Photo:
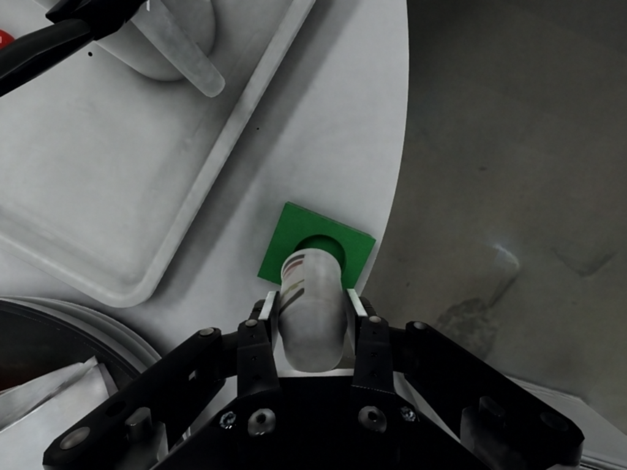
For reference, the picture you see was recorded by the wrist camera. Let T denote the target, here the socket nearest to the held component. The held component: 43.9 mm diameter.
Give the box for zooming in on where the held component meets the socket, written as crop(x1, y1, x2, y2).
crop(210, 200, 390, 380)
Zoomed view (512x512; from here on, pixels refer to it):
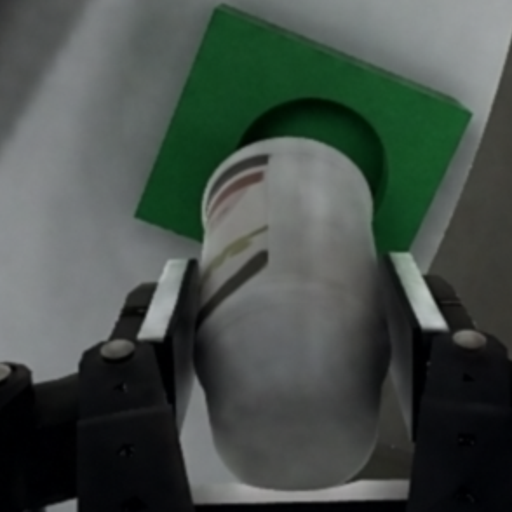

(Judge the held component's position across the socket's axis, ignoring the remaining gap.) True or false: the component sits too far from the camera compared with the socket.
True

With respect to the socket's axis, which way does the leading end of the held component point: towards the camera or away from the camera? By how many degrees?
16° towards

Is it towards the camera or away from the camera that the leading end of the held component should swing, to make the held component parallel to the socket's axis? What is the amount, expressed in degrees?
16° away

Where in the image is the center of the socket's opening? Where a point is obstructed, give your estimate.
(310, 174)

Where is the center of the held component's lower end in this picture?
(287, 208)

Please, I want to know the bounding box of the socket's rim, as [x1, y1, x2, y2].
[232, 98, 388, 248]

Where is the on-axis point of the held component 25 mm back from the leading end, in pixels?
(289, 272)

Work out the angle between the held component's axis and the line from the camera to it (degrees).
36

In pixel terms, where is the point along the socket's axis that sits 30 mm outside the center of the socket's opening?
(314, 210)

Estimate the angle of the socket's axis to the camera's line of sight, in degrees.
17

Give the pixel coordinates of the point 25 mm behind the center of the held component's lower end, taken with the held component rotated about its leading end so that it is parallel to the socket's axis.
(287, 246)

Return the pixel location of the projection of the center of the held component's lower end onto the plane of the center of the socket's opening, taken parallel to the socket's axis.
(287, 180)

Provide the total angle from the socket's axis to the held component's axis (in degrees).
16
